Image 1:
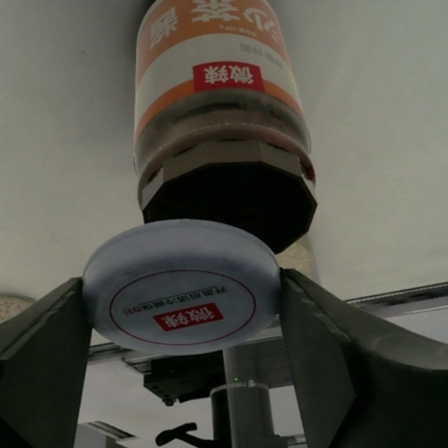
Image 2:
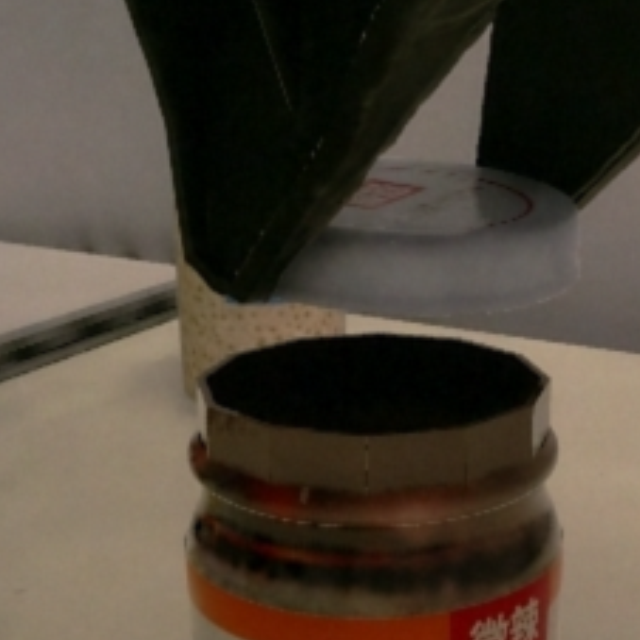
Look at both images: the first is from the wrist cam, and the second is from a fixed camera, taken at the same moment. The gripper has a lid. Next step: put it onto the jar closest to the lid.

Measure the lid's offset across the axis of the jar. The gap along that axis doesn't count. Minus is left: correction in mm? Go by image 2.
-3.3 mm

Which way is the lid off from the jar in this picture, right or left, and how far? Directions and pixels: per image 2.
Right, 3.3 mm

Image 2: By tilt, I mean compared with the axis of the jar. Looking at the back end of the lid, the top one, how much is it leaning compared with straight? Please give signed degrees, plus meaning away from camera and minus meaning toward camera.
-3°

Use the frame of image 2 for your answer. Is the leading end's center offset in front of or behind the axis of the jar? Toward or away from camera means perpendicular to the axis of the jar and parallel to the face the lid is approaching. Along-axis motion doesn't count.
Behind

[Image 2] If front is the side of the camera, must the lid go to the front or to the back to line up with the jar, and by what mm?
To the front, 19.7 mm.

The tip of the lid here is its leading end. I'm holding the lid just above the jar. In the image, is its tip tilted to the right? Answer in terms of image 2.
No

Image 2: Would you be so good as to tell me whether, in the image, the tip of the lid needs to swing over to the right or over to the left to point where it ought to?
It needs to swing 3° over to the right.
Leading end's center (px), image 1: (182, 282)
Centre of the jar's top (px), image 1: (229, 222)
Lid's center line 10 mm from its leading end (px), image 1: (183, 309)
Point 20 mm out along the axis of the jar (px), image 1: (235, 276)
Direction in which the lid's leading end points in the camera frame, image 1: [-0.05, -0.79, 0.62]
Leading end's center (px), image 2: (393, 259)
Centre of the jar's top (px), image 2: (374, 377)
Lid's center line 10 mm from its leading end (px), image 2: (395, 200)
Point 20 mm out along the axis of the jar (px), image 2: (372, 252)
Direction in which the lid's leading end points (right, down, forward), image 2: [-0.07, 0.92, 0.38]
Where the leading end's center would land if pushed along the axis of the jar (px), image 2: (393, 343)
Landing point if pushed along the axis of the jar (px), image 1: (180, 245)
